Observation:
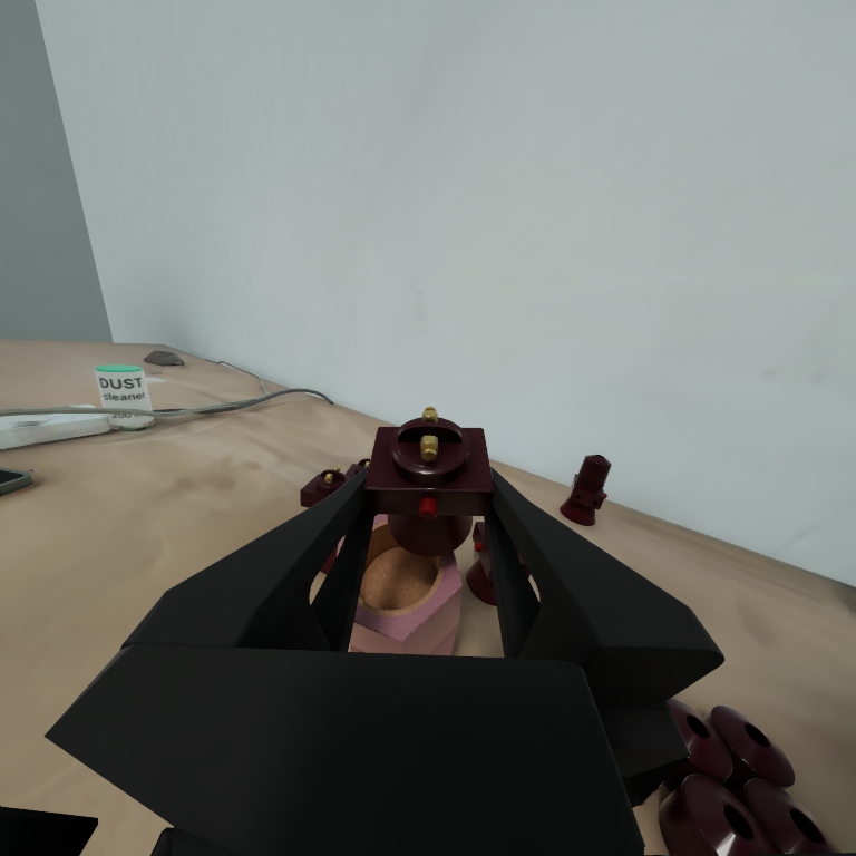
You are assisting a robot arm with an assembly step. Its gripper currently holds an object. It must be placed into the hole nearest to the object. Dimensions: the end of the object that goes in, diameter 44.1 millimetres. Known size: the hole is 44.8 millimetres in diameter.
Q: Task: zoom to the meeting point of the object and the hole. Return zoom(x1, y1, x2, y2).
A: zoom(250, 360, 610, 720)
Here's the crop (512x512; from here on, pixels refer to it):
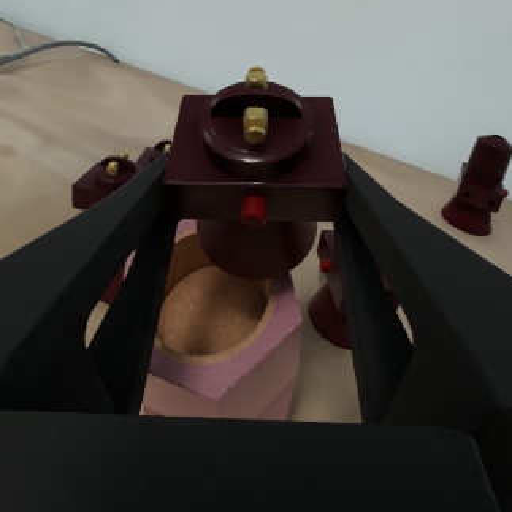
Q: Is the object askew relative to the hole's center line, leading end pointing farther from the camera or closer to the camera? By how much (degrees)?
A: 8° farther
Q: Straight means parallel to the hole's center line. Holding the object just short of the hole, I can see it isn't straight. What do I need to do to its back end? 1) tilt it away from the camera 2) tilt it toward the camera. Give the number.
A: 1
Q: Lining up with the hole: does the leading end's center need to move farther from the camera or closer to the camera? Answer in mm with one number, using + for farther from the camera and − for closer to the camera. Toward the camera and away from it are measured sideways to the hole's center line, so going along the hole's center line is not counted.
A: -13.1
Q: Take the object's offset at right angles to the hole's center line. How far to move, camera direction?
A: 13.1 mm toward the camera.
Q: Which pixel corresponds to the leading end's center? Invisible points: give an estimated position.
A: [256, 218]
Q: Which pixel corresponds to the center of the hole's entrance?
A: [207, 284]
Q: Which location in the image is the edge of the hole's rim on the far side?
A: [204, 230]
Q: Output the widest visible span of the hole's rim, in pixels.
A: 133
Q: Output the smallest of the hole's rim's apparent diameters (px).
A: 118
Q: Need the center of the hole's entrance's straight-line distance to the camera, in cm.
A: 15.4 cm
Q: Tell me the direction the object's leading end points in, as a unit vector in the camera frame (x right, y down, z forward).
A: [0.01, 0.72, 0.69]
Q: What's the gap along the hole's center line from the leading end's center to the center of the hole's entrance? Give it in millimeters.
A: 15.7 mm
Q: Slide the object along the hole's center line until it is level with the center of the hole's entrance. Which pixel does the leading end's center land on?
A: [257, 243]
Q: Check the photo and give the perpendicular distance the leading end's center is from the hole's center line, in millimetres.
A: 24.2
